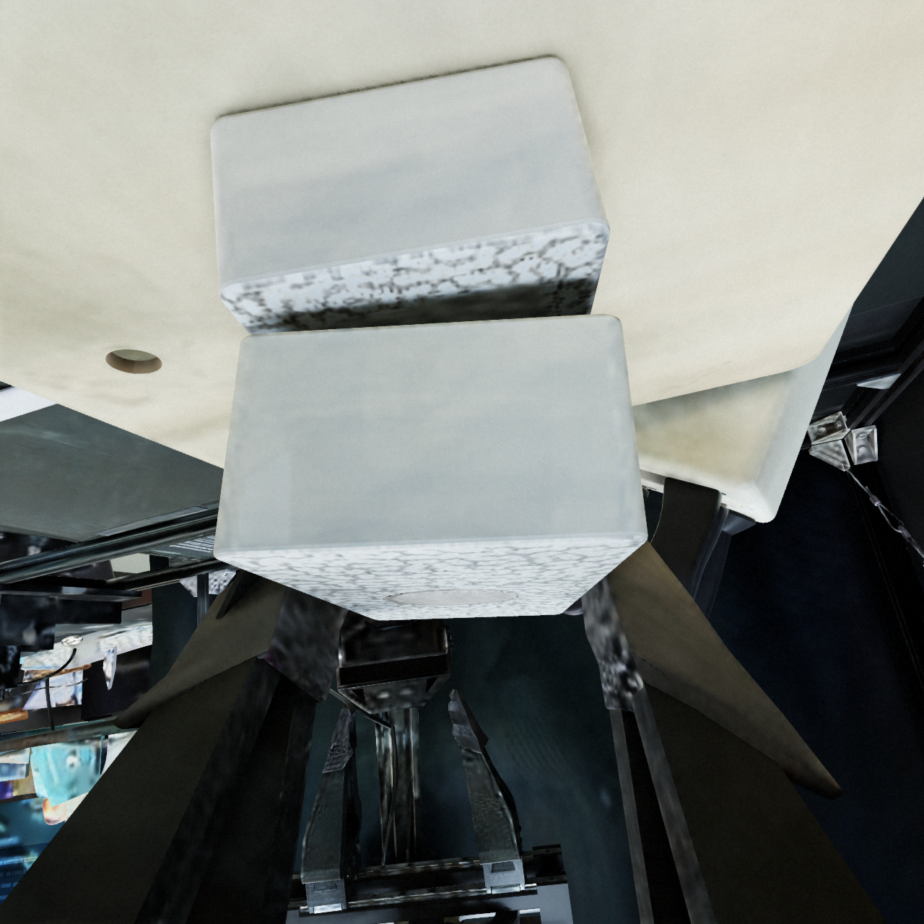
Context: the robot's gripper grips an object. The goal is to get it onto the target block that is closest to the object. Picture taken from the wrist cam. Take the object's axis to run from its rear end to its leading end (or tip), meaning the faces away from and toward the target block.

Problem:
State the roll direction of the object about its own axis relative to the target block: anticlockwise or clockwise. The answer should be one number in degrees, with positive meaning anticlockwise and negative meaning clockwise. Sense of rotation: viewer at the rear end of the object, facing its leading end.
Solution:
-1
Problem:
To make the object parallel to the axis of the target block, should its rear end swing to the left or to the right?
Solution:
Right
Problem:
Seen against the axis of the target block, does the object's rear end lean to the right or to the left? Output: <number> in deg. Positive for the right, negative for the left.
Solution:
-6
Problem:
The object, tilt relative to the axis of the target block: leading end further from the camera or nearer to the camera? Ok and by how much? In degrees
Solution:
Further, 1°
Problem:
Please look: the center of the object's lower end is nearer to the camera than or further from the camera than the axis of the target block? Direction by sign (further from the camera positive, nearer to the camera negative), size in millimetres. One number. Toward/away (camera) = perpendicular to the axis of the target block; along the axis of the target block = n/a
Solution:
3.0
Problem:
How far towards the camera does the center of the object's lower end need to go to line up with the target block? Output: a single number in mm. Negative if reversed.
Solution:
3.0
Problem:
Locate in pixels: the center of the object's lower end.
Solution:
(452, 452)
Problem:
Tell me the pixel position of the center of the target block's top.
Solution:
(447, 410)
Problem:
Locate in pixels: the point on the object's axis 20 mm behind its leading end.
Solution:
(456, 589)
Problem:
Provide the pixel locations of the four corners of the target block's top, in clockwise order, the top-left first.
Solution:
(200, 287), (620, 218), (556, 464), (374, 492)
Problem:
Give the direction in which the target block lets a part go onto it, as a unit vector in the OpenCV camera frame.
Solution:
[-0.14, -0.94, 0.31]
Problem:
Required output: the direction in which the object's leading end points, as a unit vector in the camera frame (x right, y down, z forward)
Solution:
[-0.03, -0.94, 0.33]
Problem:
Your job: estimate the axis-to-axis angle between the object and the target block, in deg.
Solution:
6°
